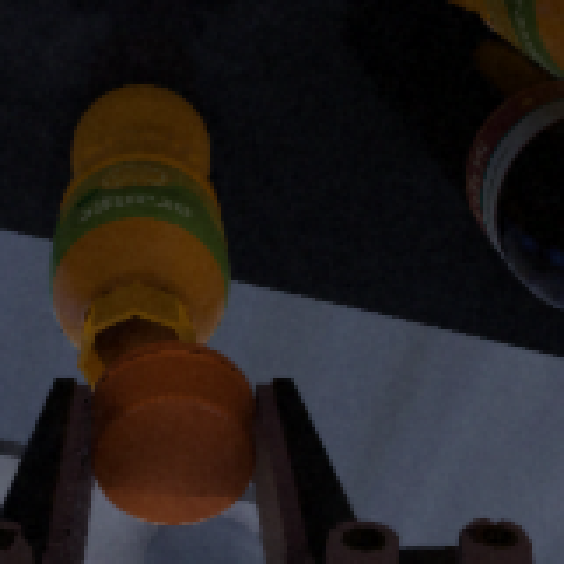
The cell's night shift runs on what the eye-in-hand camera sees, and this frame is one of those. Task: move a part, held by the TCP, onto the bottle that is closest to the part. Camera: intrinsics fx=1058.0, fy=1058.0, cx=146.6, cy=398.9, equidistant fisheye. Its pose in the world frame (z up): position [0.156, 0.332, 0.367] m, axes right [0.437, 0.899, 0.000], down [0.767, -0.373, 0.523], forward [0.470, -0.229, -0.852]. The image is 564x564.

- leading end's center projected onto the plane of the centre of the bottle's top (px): [169, 333]
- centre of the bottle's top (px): [137, 363]
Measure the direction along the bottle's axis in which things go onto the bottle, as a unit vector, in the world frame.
[0.00, 0.00, -1.00]
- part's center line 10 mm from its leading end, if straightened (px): [173, 440]
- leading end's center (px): [172, 411]
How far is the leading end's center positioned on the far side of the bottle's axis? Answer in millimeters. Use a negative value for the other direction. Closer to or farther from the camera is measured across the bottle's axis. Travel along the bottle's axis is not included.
-7.4
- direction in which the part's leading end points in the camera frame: [0.00, -0.57, 0.82]
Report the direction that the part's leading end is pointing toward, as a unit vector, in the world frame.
[-0.05, 0.03, -1.00]
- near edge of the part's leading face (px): [172, 340]
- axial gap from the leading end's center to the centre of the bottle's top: 32.1 mm
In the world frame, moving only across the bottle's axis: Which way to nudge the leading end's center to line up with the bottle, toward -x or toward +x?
+x
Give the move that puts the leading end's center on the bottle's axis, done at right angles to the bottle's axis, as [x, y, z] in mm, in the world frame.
[3.7, -9.6, 0.0]
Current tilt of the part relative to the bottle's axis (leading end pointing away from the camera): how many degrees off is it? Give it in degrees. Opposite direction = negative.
-3
